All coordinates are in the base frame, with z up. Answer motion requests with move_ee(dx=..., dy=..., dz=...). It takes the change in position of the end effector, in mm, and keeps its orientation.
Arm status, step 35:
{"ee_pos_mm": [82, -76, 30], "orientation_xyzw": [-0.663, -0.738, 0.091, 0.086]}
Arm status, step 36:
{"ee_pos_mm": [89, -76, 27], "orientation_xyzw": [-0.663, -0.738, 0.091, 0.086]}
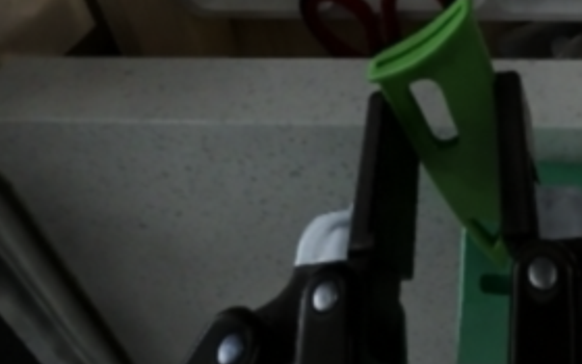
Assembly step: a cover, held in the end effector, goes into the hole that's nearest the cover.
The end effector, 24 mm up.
move_ee(dx=0, dy=0, dz=24)
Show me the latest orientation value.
[-0.663, -0.738, 0.091, 0.086]
